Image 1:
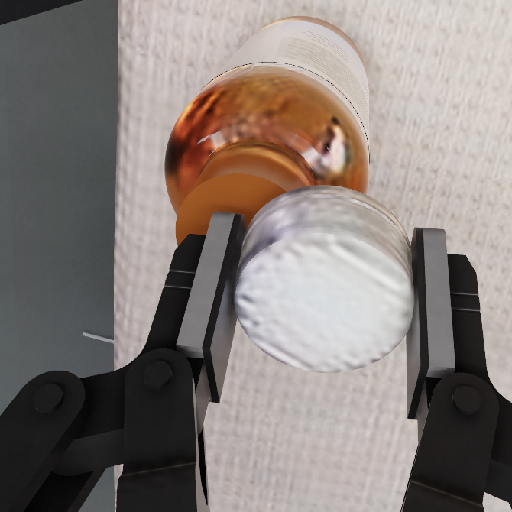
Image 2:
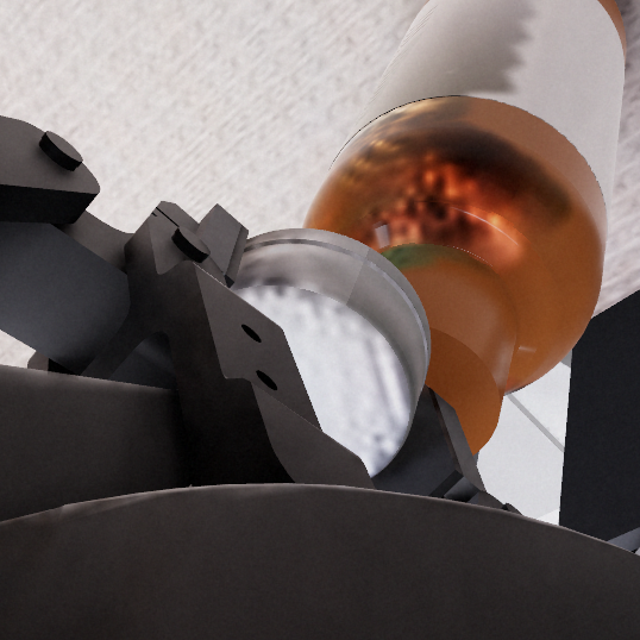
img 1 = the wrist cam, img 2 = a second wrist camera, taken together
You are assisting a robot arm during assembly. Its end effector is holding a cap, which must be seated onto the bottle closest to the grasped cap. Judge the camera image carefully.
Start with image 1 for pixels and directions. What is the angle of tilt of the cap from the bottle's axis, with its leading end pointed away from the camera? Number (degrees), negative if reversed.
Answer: -7
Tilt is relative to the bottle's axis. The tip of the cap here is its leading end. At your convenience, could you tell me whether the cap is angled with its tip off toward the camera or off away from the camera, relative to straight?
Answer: Toward
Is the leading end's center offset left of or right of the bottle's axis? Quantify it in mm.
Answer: right, 21.1 mm
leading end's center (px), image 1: (326, 258)
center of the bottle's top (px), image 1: (242, 237)
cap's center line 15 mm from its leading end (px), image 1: (321, 297)
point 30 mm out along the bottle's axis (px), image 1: (214, 301)
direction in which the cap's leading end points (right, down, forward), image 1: [0.06, -0.49, 0.87]
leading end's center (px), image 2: (309, 339)
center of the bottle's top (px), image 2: (403, 400)
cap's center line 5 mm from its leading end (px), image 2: (303, 354)
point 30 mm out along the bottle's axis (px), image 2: (370, 520)
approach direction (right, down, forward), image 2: [0.25, -0.62, 0.74]
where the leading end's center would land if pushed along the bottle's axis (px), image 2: (316, 322)
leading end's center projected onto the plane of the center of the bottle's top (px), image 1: (328, 248)
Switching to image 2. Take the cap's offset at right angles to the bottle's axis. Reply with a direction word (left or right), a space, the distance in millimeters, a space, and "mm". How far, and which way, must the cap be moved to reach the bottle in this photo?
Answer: right 18.7 mm
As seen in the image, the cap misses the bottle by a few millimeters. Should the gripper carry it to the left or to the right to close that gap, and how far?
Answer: To the right, 18.7 mm
